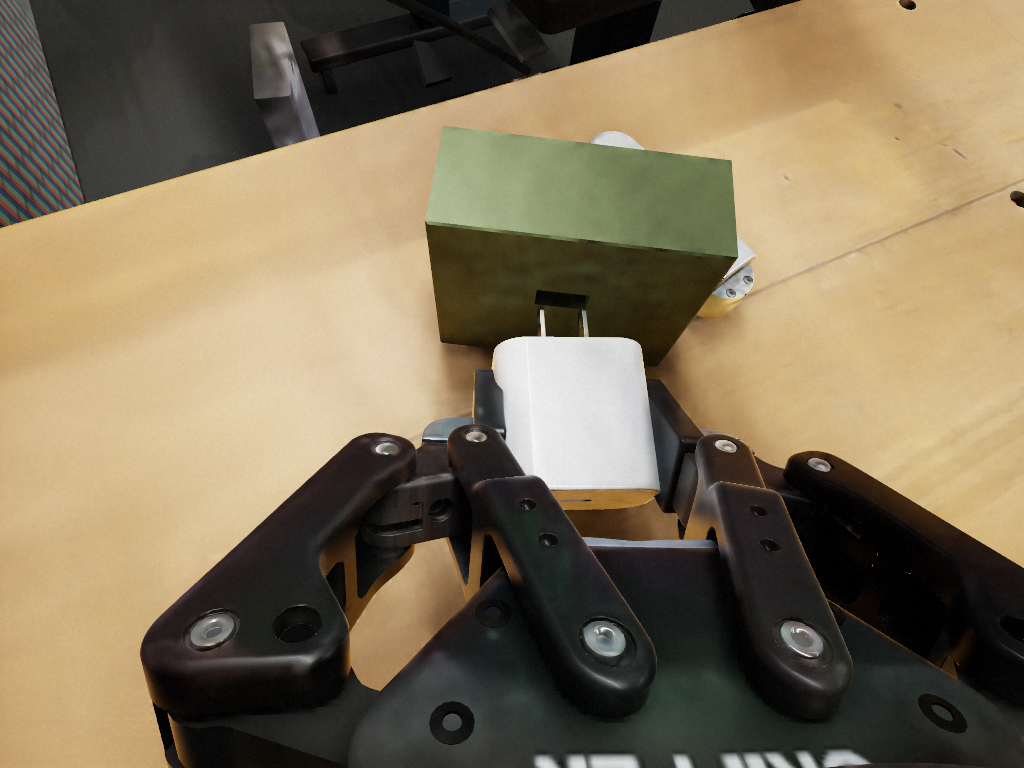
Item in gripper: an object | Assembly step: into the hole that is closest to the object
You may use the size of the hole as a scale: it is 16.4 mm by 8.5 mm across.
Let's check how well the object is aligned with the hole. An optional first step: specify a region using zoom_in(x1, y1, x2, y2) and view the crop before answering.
zoom_in(430, 210, 710, 490)
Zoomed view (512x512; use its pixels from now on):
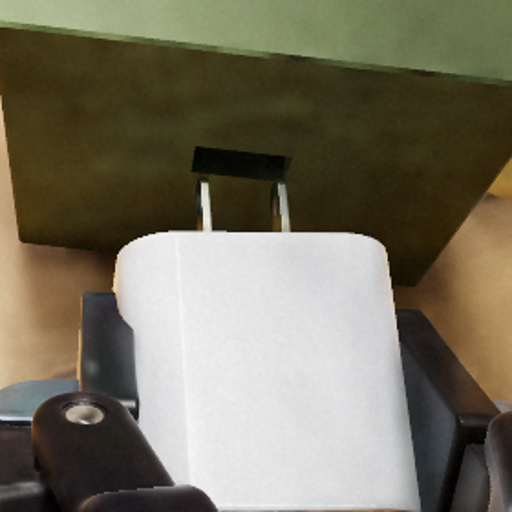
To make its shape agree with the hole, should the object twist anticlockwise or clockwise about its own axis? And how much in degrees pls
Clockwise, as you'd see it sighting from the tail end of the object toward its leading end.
anticlockwise, 1.4°
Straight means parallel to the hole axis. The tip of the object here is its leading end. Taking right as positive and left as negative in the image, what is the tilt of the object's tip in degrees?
-7.5°
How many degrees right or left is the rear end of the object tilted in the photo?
7.5° right.
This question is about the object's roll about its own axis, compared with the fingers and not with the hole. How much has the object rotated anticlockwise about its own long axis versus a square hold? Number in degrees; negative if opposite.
1.5
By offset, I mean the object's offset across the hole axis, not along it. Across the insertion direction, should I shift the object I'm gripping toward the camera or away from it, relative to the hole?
I should shift it away from the camera.
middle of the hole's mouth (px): (240, 164)
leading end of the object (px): (239, 182)
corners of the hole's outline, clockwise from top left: (195, 146), (292, 157), (283, 182), (190, 171)
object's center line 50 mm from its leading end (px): (262, 478)
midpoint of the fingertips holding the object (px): (243, 351)
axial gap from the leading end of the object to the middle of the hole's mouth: 5.4 mm
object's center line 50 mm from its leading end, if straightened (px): (218, 477)
